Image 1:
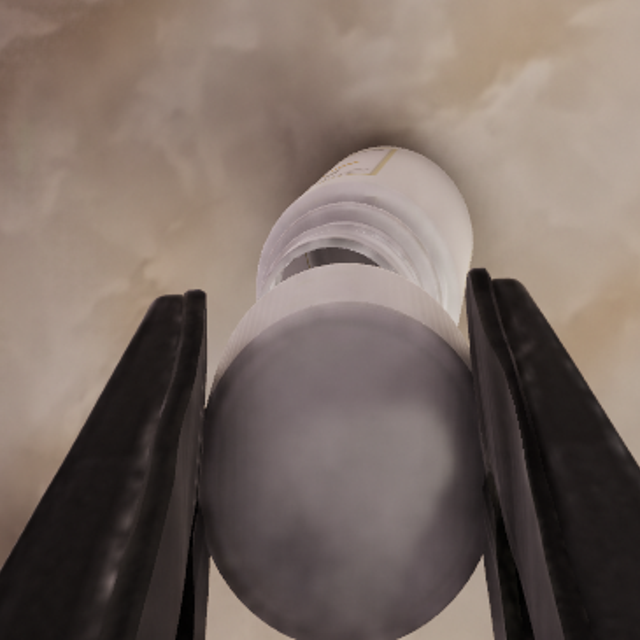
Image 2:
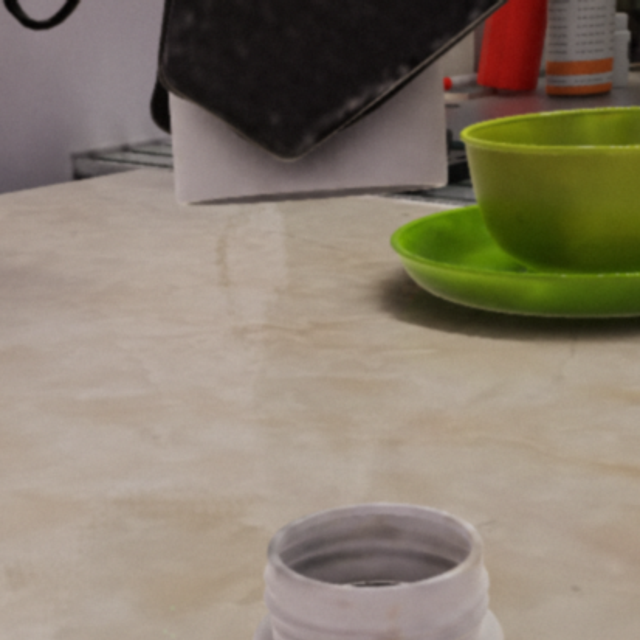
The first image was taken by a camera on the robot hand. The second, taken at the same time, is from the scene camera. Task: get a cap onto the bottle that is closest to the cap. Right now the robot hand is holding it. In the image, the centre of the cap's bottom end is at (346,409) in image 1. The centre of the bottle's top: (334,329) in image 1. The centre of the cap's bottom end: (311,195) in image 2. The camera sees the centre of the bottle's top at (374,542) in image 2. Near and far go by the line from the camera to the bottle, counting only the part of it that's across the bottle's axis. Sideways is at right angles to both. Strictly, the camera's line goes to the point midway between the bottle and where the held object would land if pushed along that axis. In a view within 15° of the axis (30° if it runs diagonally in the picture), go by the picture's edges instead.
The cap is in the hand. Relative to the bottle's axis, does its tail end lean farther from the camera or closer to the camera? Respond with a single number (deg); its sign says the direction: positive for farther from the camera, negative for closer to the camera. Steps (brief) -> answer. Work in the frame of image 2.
If it were straight, the cap would be seen about 81° from end-on
It's seen about 92° from end-on
Its tail end leans 92 - 81 = 11° farther from the camera, so its leading end points closer to the camera
=> +11

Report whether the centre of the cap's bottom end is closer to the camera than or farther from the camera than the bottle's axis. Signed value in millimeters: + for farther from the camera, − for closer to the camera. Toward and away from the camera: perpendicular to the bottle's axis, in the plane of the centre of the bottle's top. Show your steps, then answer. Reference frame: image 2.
Image 2: leading end at (311,195), bottle at (374,542)
Image 1: leading end at (346,409), bottle at (334,329)
Let g be the gap along the axis, d the offset away from image 2's camera, and s the offset to the right in image 2
s ≈ -5.4 mm
In image 2 it looks 36.9 mm out along the axis: 0.91 g + 0.41 d + 0.01 s = 36.9
In image 1 it looks 5.1 mm across the axis (right is positive): 0.91 d + 0.42 s = 5.1
Solving: g = 37.0 mm, d = 8.1 mm
=> +8.1
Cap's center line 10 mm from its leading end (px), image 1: (347,457)
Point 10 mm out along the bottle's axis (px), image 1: (319,355)
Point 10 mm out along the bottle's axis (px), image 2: (371,459)
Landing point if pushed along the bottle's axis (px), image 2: (326,516)
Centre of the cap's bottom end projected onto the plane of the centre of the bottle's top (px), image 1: (394,299)

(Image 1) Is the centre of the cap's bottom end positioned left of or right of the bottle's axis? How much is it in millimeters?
5.5 mm right
